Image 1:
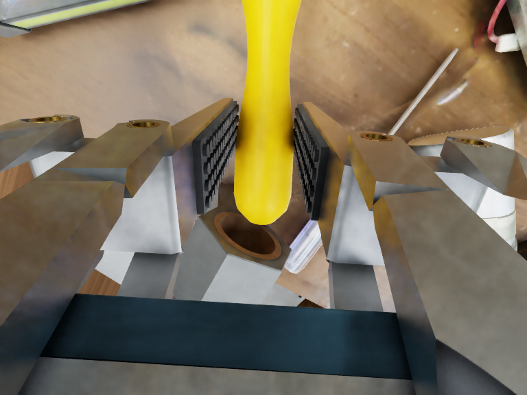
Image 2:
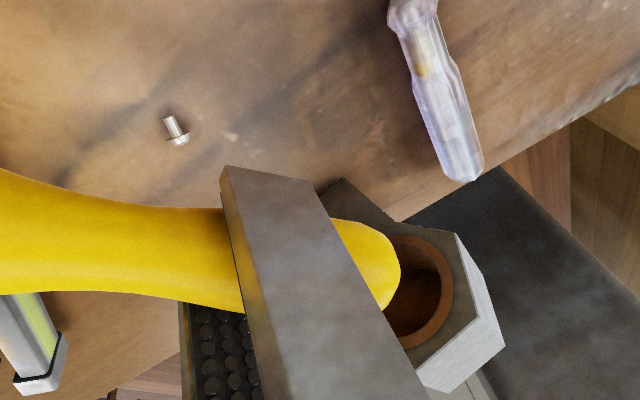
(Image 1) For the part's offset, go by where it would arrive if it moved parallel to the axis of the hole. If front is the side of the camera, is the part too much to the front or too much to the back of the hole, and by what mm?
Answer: Too much to the back, 1 mm.
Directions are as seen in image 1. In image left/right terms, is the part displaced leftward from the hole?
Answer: No
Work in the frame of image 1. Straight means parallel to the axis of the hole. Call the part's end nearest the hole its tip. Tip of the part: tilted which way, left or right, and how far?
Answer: 25.8° to the right
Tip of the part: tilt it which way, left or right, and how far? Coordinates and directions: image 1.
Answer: 25.8° to the left
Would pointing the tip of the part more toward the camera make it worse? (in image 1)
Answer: No
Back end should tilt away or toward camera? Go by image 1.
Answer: away
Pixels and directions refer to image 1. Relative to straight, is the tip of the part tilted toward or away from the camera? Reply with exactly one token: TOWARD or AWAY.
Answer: AWAY
